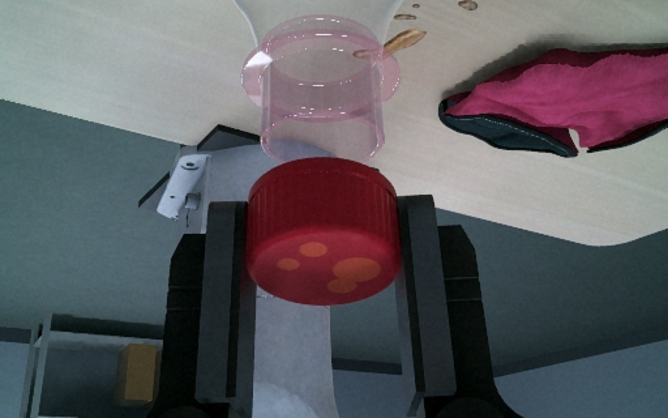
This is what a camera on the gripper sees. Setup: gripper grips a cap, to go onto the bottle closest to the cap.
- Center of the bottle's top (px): (322, 144)
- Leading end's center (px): (322, 203)
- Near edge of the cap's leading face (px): (322, 155)
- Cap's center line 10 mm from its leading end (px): (322, 246)
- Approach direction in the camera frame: [-0.01, -0.92, 0.38]
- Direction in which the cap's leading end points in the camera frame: [-0.01, -0.82, 0.57]
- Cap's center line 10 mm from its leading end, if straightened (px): (323, 251)
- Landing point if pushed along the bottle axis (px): (322, 151)

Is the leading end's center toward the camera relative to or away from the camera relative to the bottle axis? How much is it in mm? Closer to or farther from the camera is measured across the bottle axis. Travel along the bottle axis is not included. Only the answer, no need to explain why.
3.3 mm away

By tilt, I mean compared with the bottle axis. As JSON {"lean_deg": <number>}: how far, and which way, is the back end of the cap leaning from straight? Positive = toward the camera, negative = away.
{"lean_deg": 12.7}

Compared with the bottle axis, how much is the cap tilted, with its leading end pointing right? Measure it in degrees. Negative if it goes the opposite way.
0.2

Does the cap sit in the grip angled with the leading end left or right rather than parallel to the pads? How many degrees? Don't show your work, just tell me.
0.9° right
